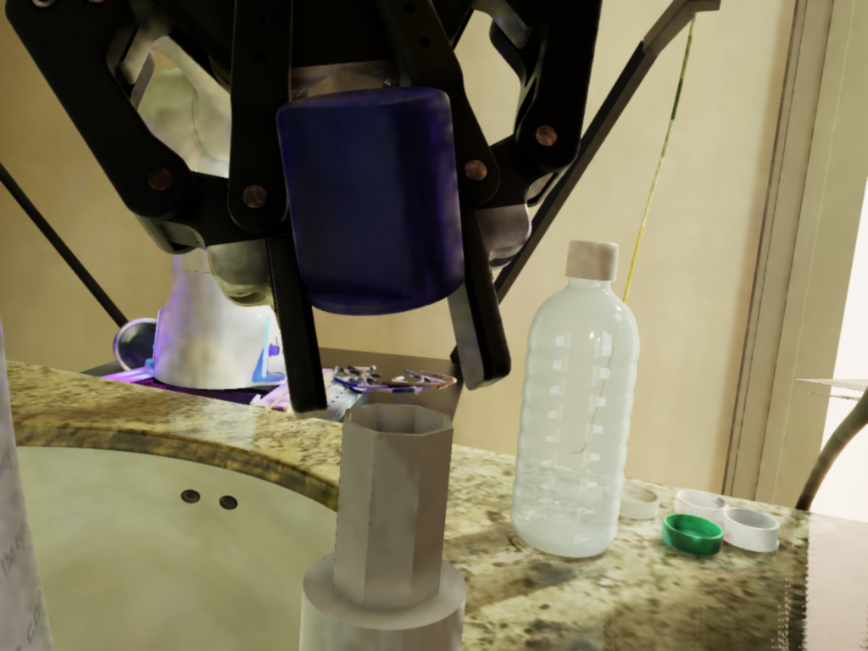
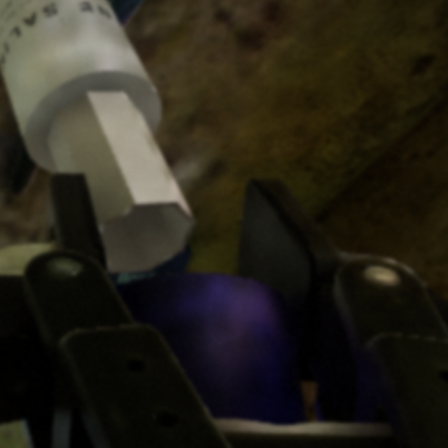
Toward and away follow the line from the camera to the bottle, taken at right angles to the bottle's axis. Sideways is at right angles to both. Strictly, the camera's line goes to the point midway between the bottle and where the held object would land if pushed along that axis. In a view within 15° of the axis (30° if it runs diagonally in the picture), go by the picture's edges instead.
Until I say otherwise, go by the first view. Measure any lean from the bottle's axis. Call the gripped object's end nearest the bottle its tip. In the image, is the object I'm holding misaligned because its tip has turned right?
Yes
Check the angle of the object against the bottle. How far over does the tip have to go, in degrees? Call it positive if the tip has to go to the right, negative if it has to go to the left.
-10°
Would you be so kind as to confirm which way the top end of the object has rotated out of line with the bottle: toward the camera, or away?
Toward
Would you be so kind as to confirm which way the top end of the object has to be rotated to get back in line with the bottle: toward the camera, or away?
Away
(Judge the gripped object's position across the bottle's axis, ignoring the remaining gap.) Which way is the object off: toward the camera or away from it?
Away from the camera, 11.4 mm.
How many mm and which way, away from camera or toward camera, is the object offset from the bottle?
11.4 mm away from the camera.
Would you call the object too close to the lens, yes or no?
No
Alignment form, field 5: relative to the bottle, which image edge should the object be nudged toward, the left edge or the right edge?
Right edge
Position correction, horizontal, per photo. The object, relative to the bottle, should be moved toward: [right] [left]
Right
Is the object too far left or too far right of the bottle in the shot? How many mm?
Left, 5.1 mm
